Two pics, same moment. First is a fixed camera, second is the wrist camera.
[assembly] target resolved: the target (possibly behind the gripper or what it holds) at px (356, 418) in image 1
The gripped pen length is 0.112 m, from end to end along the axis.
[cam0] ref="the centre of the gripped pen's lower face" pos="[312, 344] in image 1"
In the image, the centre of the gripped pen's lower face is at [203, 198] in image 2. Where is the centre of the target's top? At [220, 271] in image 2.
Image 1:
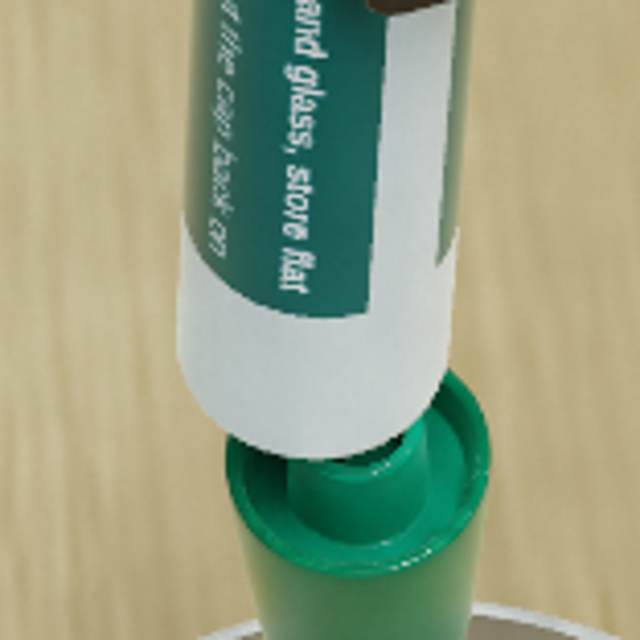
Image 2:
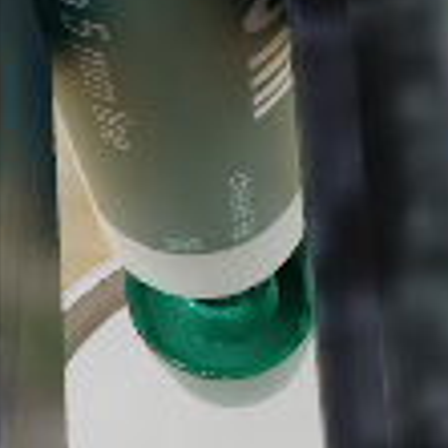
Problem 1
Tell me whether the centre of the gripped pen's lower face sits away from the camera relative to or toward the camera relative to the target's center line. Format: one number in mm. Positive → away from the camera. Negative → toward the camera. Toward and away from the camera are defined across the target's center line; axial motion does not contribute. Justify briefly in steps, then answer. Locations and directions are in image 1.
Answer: Image 1: leading end at [312, 344], target at [356, 418]
Image 2: leading end at [203, 198], target at [220, 271]
Let g be the gap along the axis, d the offset away from image 1's camera, and s the offset to the right in image 1
s ≈ -2.8 mm
In image 1 it looks 5.0 mm out along the axis: 0.48 g + 0.87 d + 0.01 s = 5.0
In image 2 it looks -0.3 mm across the axis (right is positive): 0.91 d - 0.42 s = -0.3
Solving: g = 13.4 mm, d = -1.6 mm
=> -1.6

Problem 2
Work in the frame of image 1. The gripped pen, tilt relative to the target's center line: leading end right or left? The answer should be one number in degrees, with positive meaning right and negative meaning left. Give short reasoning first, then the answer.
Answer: Leading end at [312, 344]
30 mm back along its center line: [328, 92]
If it were straight, that would be at [299, 104]
The difference has a component of 29.6 px right
At about 15.98 px/mm, that's 29.6 / 15.98 = 1.9 mm
Its back end leans asin(1.9 / 30) = 4° that way, so its leading end points left
=> -4

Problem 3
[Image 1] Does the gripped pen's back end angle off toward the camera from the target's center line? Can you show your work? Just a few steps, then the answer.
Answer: Leading end at [312, 344]
30 mm back along its center line: [328, 92]
If it were straight, that would be at [299, 104]
The difference has a component of 11.6 px away from the camera
At about 13.62 px/mm, that's 11.6 / 13.62 = 0.9 mm
Its back end leans asin(0.9 / 30) = 2° that way, so its leading end points toward the camera
=> no
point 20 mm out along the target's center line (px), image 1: [350, 270]
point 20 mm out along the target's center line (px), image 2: [208, 208]
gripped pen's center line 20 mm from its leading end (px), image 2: [191, 135]
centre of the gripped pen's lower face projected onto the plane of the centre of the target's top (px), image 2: [211, 240]
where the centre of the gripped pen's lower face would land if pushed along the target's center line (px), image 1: [317, 440]
